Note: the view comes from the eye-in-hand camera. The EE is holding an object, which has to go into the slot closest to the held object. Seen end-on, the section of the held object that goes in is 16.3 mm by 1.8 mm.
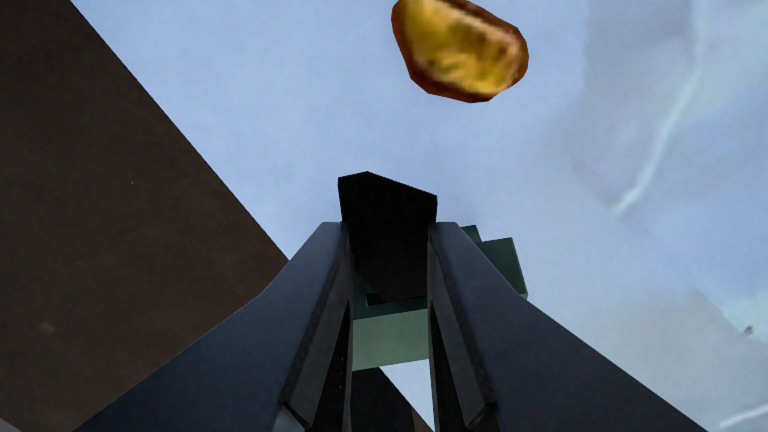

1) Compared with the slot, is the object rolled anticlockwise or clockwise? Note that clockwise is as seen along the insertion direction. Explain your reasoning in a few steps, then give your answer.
Across its leading end, its midline runs from (384, 300) to (416, 297)
Matched to the slot, that would run from (384, 301) to (416, 295)
So it's rolled about 7° clockwise
Answer: clockwise

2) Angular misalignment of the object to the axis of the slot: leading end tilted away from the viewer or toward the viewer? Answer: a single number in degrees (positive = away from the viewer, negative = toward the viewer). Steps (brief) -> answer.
Leading end at (400, 298)
30 mm back along its center line: (376, 204)
If it were straight, that would be at (391, 222)
The difference has a component of 20.8 px away from the viewer
At about 4.98 px/mm, that's 20.8 / 4.98 = 4.2 mm
Its tail end leans asin(4.2 / 30) = 8° that way, so its leading end points toward the viewer
Answer: -8

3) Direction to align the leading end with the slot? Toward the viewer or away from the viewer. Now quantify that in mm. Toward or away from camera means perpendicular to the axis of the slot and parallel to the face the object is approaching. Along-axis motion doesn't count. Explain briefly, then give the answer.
Leading end at (400, 298), slot at (406, 293)
Gap along the axis ≈ 3.0 mm
Pushed straight in, it lands at (401, 304)
Its miss has a component of 10.2 px toward the viewer
Scale that way ≈ 4.33 px/mm
Offset = 10.2 / 4.33 = 2.4 mm
Answer: away, 2.4 mm
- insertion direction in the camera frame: [0.07, 0.53, 0.84]
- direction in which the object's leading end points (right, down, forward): [0.15, 0.63, 0.76]
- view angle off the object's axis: 33 degrees
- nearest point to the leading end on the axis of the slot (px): (405, 287)
